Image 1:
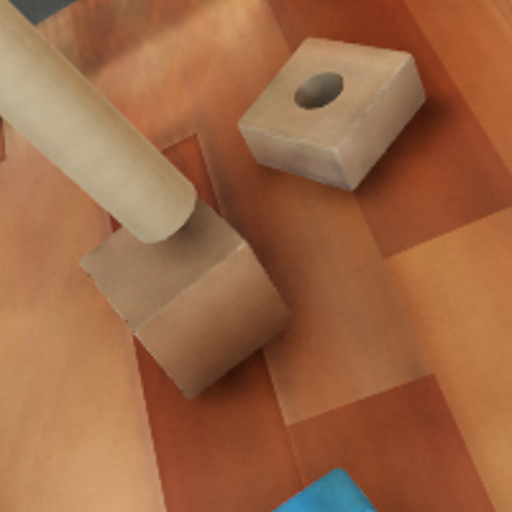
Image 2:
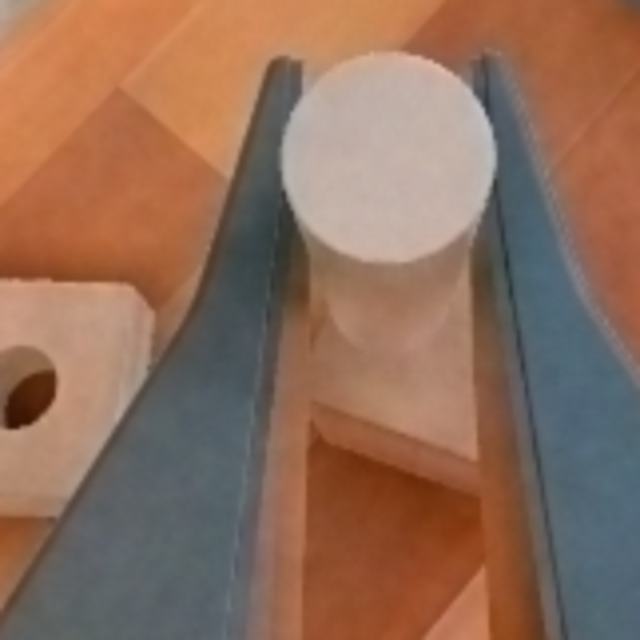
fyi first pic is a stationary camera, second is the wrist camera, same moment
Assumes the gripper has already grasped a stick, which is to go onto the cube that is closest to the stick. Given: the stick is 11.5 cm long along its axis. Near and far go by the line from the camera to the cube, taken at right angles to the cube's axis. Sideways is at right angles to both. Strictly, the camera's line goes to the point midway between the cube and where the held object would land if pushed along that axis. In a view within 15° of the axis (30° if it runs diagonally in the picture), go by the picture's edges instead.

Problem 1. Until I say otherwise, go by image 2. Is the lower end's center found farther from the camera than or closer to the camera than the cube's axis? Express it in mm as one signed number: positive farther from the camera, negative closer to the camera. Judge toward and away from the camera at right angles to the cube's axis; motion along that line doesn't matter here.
4.3
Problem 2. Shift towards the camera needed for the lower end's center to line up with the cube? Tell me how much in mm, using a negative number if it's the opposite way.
4.3
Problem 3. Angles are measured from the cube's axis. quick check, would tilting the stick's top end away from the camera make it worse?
no
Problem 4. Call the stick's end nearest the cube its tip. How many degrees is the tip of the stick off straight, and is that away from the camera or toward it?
11°, away from the camera
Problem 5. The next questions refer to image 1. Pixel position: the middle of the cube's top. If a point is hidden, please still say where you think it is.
(157, 251)
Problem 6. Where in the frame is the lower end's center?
(165, 212)
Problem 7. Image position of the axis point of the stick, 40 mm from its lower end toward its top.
(38, 88)
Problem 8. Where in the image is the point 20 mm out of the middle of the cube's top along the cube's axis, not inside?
(115, 193)
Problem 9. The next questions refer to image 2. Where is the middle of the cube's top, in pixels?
(437, 329)
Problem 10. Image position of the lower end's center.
(389, 294)
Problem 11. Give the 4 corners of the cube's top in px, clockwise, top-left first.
(373, 193), (581, 264), (506, 473), (291, 394)
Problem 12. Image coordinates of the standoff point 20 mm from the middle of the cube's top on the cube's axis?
(423, 288)
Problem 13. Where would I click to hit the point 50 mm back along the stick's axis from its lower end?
(384, 245)
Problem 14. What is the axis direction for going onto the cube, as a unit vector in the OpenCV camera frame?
[0.05, 0.43, 0.90]
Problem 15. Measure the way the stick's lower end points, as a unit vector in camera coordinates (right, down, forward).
[-0.04, 0.27, 0.96]
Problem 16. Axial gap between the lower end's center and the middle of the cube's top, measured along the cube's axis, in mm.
7.9 mm
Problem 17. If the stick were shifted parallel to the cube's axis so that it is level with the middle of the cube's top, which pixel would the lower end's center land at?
(395, 310)
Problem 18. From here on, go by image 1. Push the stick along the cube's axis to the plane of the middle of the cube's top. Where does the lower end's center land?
(180, 235)
